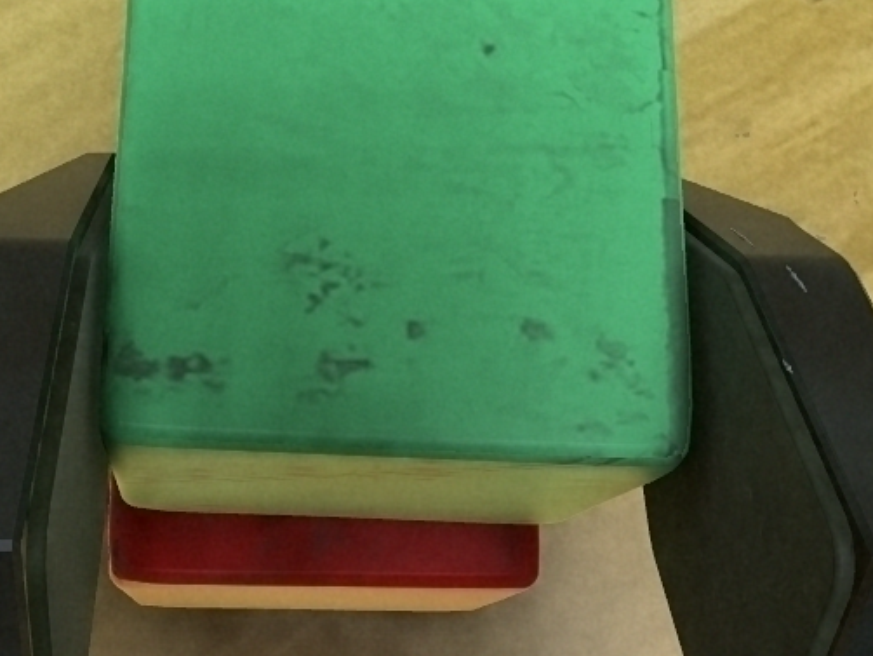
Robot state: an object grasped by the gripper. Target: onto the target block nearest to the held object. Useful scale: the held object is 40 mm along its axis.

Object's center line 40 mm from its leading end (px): (403, 167)
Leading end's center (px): (348, 304)
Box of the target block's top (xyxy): [103, 165, 546, 589]
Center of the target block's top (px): (327, 369)
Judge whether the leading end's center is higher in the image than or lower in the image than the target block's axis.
Higher
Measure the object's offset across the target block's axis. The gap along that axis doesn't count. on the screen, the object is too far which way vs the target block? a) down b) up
b
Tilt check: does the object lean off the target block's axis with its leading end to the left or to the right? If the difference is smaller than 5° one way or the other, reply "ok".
ok
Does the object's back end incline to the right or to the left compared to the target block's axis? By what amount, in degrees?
Right, 1.2°
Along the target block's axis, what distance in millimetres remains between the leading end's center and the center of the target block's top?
Unclear when looking along the axis: probably 0 to 6 mm. A side view would help.
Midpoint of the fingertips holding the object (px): (368, 180)
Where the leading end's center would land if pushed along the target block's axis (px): (346, 310)
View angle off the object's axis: 15.0°
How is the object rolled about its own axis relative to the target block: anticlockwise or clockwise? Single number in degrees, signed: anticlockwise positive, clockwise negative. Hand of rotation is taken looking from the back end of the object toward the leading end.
-1.2
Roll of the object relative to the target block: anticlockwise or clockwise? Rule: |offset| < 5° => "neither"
neither
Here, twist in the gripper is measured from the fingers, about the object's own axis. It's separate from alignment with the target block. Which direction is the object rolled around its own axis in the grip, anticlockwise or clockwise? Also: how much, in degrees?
Clockwise, 1.4°
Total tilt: 1.3°
